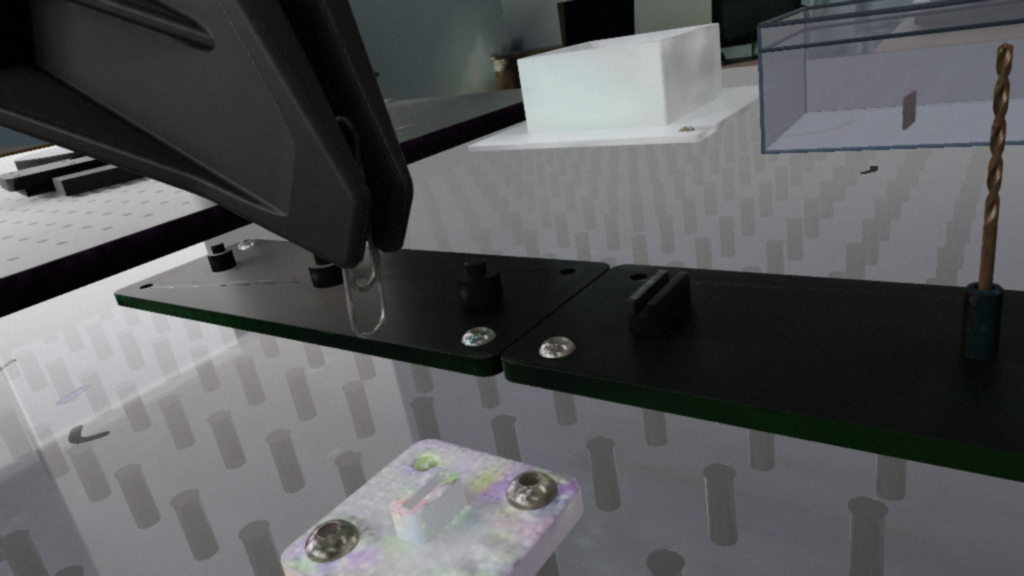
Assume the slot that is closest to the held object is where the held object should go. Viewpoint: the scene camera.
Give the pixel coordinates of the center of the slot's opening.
(425, 489)

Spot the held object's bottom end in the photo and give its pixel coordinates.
(372, 337)

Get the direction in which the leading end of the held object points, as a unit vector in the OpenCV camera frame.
[0.07, 0.94, 0.33]

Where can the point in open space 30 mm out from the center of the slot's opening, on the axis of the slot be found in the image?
(386, 332)

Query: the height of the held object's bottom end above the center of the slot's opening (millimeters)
29

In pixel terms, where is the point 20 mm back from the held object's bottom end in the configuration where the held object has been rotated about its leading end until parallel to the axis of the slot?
(341, 218)

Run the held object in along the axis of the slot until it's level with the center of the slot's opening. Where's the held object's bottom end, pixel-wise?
(409, 483)

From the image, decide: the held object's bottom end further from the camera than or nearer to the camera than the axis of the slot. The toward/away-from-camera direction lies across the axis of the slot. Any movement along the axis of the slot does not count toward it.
Further

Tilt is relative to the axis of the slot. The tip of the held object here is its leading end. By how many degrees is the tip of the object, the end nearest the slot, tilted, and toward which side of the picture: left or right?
5.6° to the left

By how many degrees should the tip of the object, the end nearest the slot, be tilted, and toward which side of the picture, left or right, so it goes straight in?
5.6° to the right

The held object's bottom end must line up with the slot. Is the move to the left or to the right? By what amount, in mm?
2 mm right

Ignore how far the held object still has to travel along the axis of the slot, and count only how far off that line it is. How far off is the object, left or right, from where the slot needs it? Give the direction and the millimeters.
2 mm left

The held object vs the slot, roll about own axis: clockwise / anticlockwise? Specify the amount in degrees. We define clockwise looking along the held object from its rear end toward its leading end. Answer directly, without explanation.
0.3° clockwise
